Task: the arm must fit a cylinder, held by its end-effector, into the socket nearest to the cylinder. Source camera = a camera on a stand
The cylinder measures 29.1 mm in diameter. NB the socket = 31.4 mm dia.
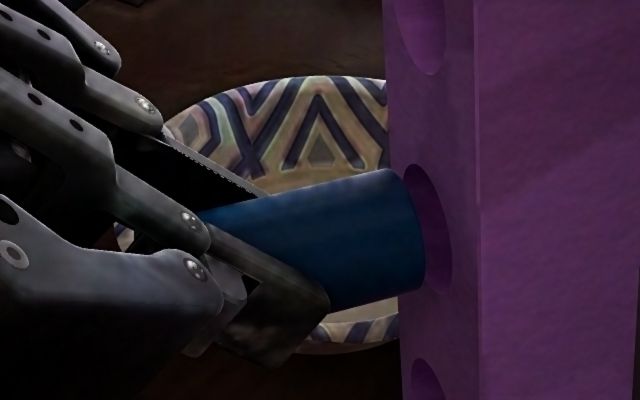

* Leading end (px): (403, 229)
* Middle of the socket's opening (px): (426, 229)
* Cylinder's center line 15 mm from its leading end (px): (342, 244)
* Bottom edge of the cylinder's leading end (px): (418, 290)
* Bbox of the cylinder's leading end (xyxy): [381, 167, 427, 290]
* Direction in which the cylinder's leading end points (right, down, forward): [0.95, -0.22, 0.23]
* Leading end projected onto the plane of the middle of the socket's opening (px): (430, 222)
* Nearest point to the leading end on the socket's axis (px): (399, 235)
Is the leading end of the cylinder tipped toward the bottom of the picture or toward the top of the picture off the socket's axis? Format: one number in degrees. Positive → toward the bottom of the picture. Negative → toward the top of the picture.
-1
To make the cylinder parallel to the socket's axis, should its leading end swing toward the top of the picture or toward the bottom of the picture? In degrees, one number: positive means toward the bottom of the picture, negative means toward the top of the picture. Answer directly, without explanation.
1
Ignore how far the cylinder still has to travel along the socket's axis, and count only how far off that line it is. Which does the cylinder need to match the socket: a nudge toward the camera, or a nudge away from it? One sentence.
It needs a nudge away from the camera.
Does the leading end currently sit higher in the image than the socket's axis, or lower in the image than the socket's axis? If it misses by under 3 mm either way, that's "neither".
neither
